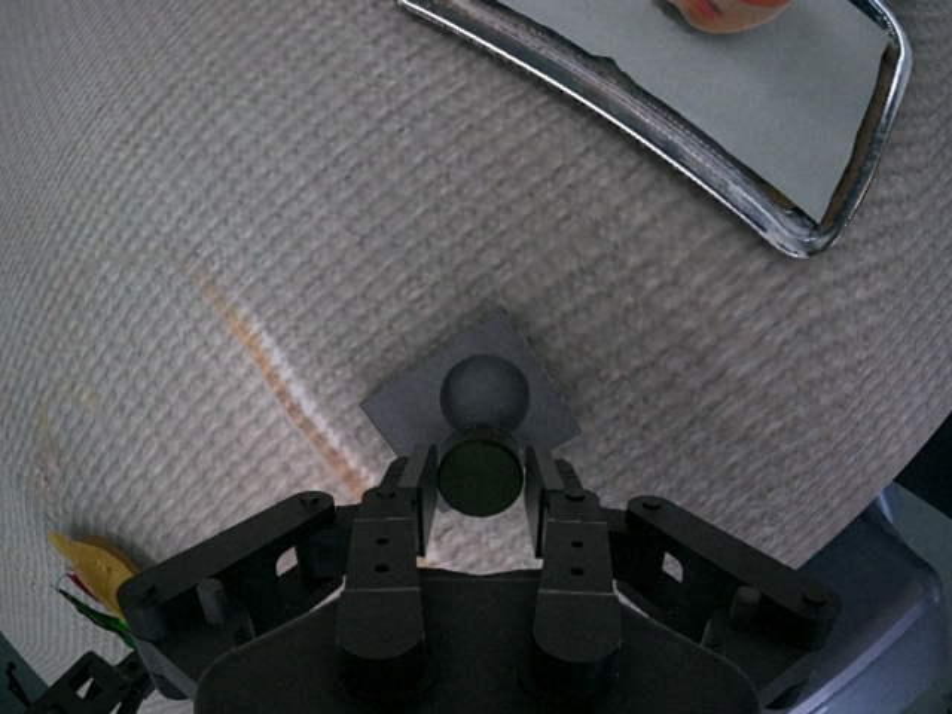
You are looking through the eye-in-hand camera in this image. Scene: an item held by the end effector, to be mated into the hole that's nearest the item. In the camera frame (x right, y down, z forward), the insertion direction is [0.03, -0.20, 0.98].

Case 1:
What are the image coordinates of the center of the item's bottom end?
[480, 460]

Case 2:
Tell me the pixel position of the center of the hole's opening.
[484, 398]

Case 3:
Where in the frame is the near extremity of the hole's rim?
[486, 354]

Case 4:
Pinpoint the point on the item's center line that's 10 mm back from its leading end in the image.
[480, 471]

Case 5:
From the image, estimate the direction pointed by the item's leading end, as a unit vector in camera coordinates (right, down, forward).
[0.02, -0.20, 0.98]

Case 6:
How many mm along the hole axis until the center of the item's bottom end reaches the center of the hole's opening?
15.8 mm

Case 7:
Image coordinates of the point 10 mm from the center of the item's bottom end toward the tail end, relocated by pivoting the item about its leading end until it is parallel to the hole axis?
[480, 471]

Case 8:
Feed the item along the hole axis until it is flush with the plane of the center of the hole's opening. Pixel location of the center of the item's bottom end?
[481, 444]

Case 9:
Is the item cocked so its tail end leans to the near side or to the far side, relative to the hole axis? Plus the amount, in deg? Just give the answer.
0°

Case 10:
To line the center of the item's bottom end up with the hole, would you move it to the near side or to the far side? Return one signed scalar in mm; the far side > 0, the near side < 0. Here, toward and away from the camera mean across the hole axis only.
-19.6

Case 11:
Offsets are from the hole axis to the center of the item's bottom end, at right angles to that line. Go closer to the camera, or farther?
Closer.
